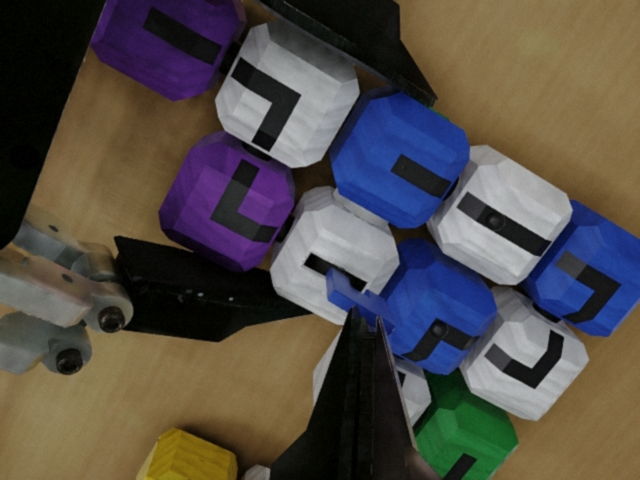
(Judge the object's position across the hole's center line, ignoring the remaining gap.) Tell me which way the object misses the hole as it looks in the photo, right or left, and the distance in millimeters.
Right, 4 millimeters

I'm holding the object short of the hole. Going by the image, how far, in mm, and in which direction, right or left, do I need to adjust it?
4 mm, left

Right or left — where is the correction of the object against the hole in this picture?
Left

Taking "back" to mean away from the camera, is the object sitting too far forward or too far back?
too far back

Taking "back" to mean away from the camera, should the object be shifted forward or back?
forward

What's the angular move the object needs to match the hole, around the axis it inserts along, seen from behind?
2 degrees counterclockwise

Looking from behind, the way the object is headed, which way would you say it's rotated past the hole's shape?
Clockwise.

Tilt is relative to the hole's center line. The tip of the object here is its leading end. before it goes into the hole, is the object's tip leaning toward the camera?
no

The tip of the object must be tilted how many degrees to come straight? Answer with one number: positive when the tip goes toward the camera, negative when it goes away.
+8°
